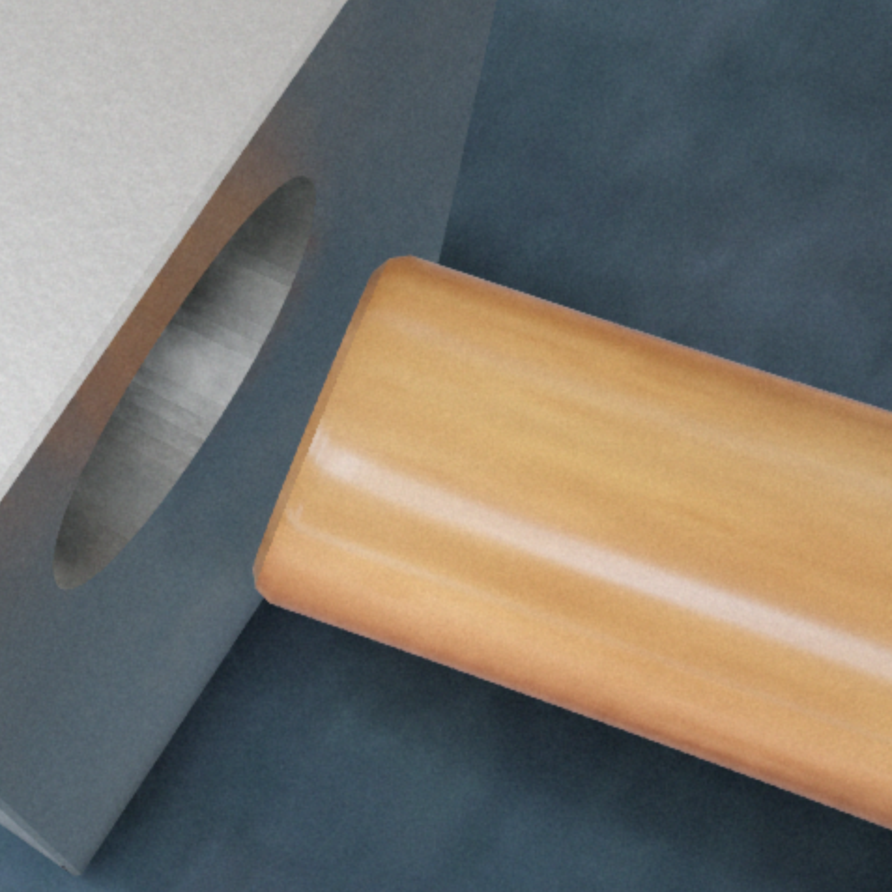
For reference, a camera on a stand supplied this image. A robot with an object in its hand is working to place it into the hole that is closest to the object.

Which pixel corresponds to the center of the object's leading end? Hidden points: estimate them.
(312, 421)
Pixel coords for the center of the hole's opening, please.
(188, 389)
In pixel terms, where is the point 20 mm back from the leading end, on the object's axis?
(597, 515)
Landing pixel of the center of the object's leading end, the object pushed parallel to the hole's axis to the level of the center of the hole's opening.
(232, 382)
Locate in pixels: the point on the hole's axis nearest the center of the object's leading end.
(273, 431)
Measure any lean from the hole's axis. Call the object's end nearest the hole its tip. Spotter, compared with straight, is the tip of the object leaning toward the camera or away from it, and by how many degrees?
Toward the camera, 8.1°
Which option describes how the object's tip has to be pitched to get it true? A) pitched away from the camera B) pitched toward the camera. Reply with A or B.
A
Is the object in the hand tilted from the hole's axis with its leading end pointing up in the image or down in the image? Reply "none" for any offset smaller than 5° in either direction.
down
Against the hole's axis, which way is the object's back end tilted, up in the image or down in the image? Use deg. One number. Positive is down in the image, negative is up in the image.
-8.3
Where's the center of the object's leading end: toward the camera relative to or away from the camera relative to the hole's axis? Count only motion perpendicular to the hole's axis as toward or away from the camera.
away
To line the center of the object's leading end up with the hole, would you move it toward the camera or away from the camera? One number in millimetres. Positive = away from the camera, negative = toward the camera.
-10.9
